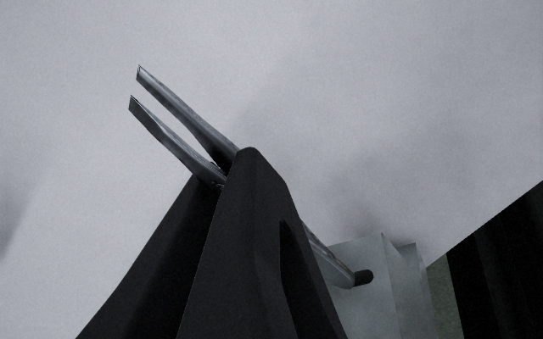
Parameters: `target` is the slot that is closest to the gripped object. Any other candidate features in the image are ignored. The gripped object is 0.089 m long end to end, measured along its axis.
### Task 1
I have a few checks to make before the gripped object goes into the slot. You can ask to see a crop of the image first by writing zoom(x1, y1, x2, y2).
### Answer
zoom(310, 230, 410, 330)
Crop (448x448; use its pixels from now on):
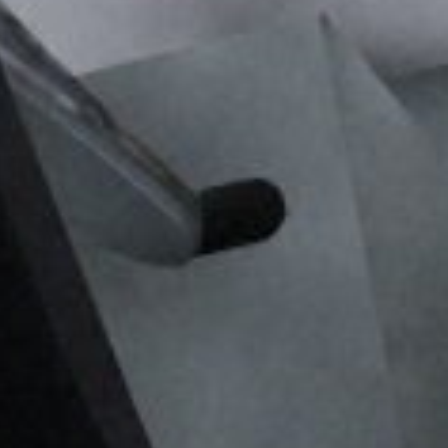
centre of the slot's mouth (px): (216, 219)
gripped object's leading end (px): (177, 254)
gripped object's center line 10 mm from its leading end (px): (108, 191)
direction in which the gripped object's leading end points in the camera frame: [0.48, 0.50, 0.73]
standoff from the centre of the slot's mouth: 1 mm
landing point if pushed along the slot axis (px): (182, 258)
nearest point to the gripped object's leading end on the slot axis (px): (211, 214)
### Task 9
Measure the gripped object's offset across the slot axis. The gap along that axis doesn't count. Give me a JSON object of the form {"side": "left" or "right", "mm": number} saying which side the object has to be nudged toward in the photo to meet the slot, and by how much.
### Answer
{"side": "right", "mm": 2}
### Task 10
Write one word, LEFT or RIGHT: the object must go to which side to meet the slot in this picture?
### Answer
RIGHT
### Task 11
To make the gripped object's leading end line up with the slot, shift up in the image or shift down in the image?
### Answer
up
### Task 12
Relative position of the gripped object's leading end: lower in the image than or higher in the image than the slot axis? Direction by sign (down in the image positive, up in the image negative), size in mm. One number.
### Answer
2
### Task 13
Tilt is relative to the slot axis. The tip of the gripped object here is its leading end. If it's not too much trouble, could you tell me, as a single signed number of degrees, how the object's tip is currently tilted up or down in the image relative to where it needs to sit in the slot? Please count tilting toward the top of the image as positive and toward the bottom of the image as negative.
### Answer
-7°
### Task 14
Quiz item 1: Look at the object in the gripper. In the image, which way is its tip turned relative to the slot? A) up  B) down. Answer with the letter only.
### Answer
B
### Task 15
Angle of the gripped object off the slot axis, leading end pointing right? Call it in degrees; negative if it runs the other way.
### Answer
4
